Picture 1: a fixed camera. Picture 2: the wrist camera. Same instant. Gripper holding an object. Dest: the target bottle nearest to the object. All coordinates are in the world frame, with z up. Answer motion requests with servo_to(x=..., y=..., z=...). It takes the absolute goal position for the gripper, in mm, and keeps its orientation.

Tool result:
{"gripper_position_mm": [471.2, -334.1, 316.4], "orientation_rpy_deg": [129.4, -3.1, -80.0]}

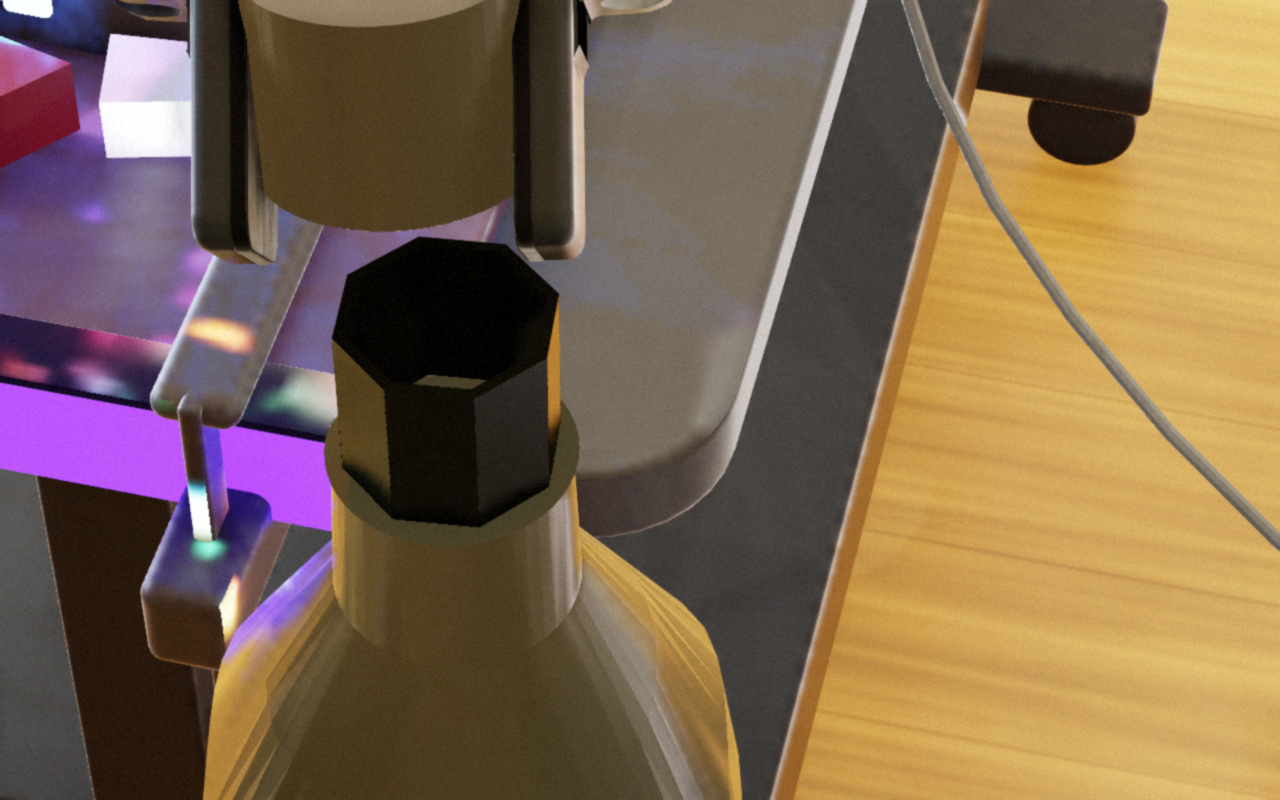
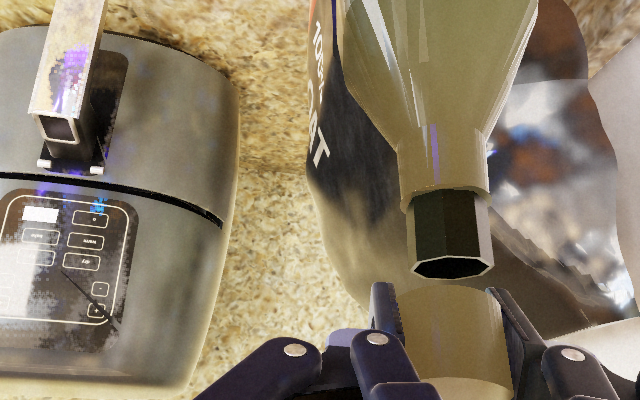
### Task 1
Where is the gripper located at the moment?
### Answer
[471.2, -334.1, 316.4]
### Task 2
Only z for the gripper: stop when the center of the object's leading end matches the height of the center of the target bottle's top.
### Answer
servo_to(x=471.2, y=-334.1, z=300.7)
